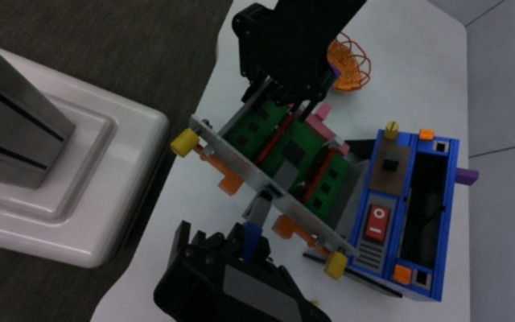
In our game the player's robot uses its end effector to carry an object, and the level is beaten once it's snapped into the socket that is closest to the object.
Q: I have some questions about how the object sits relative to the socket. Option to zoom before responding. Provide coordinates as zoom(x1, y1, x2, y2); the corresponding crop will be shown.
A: zoom(200, 150, 300, 250)
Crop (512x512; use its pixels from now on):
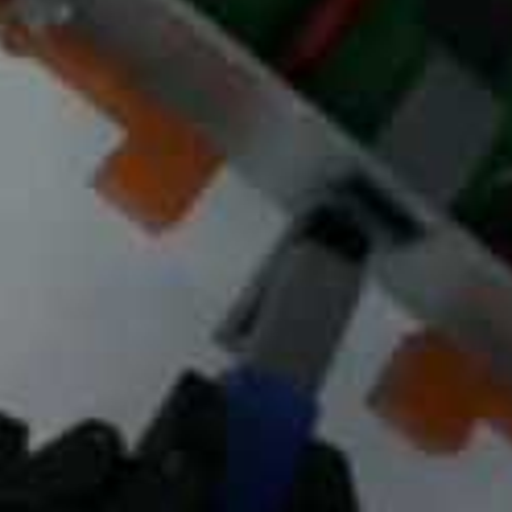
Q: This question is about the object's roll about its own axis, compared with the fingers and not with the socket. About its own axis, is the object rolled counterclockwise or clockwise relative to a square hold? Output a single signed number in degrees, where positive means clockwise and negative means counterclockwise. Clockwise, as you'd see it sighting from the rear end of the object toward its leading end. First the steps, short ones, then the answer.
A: Across its leading end, its midline runs from (302, 240) to (358, 273)
Square in the fingers, that would run from (301, 240) to (358, 273)
So it's rolled about 2° clockwise
So: 2
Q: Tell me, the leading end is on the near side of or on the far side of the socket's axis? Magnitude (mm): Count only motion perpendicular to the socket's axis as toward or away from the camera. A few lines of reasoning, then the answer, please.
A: Leading end at (330, 257), socket at (377, 211)
Gap along the axis ≈ 12.2 mm
Pushed straight in, it lands at (368, 200)
Its miss has a component of 4.6 px to the near side
Scale that way ≈ 2.38 px/mm
Offset = 4.6 / 2.38 = 1.9 mm
So: 1.9 mm to the near side
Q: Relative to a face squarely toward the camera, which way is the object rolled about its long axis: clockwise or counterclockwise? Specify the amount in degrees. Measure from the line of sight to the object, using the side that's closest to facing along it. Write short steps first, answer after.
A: Across its leading end, its midline runs from (302, 240) to (358, 273)
Square to the camera, that would run from (299, 243) to (361, 271)
So it's rolled about 18° clockwise
So: 18° clockwise
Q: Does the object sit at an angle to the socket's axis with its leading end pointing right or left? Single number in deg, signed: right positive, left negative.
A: -9
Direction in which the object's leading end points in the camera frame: [0.41, -0.80, 0.43]
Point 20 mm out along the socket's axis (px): (313, 306)
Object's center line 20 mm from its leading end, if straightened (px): (262, 357)
